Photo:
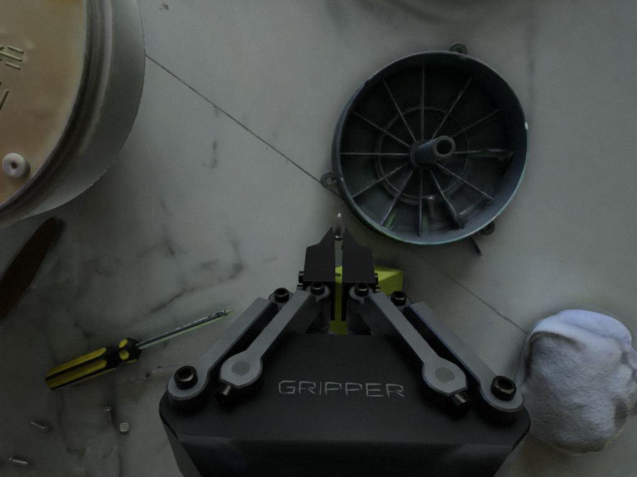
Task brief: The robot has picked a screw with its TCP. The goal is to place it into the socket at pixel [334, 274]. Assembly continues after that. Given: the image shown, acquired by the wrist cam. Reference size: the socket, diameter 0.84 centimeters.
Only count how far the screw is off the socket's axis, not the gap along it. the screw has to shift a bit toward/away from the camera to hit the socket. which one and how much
away, 8 mm

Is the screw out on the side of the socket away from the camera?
No

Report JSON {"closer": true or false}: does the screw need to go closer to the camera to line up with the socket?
{"closer": false}
